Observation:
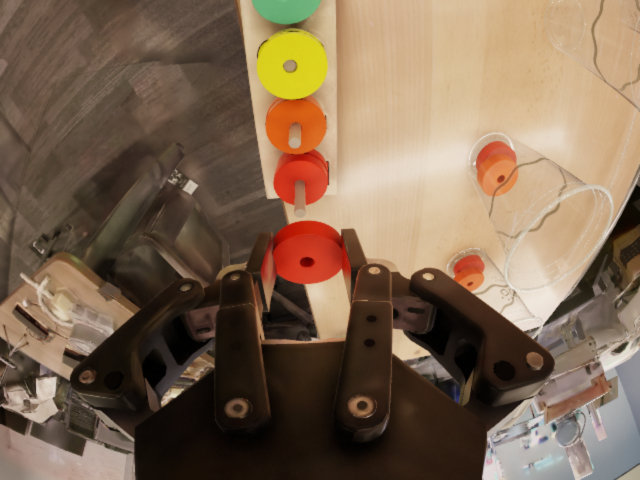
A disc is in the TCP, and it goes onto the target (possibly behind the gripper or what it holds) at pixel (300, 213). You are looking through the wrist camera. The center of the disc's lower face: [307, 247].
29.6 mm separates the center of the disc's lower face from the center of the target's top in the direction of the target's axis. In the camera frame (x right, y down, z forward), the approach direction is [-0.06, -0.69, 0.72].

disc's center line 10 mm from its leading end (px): [308, 261]
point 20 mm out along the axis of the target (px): [300, 236]
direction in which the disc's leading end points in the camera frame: [-0.05, -0.69, 0.72]
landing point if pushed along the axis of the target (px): [306, 211]

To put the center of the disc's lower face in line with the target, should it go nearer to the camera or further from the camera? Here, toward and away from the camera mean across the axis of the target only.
further
